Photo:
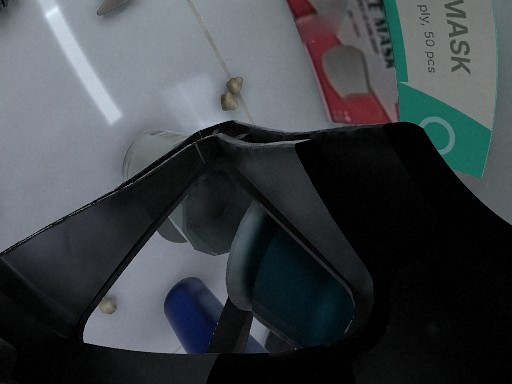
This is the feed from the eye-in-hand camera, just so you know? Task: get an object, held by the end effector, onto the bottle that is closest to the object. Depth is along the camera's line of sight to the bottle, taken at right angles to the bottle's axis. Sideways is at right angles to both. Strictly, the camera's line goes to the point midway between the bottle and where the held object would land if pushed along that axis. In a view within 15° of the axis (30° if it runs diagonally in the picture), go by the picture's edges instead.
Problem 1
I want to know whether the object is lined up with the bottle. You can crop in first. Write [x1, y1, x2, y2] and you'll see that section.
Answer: [150, 120, 370, 340]
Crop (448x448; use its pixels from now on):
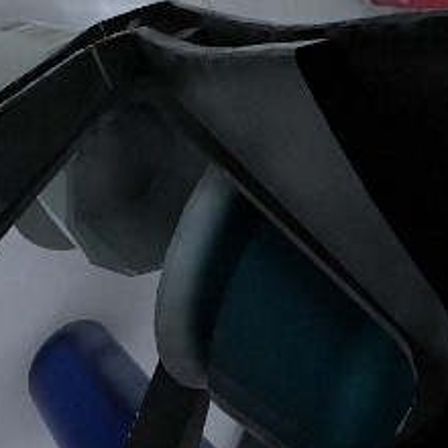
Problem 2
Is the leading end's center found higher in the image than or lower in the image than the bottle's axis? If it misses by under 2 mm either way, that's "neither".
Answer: higher
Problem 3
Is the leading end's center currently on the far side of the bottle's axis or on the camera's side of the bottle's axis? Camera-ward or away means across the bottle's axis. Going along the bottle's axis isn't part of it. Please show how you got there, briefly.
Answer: Leading end at (286,239), bottle at (157,188)
Gap along the axis ≈ 24.6 mm
Pushed straight on, it lands at (173,176)
Its miss has a component of 7.4 px away from the camera
Scale that way ≈ 5.04 px/mm
Offset = 7.4 / 5.04 = 1.5 mm
=> far side
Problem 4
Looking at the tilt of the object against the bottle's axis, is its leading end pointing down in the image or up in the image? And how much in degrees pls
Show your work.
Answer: Leading end at (286,239)
10 mm back along its center line: (352,274)
If it were straight, that would be at (352,275)
The difference has a component of 0.7 px up in the image
At about 9.32 px/mm, that's 0.7 / 9.32 = 0.1 mm
Its rear end leans asin(0.1 / 10) = 1° that way, so its leading end points down in the image
=> down, 1°
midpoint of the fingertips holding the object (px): (199,149)
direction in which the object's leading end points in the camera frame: [-0.62, -0.26, 0.74]
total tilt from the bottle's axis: 1°
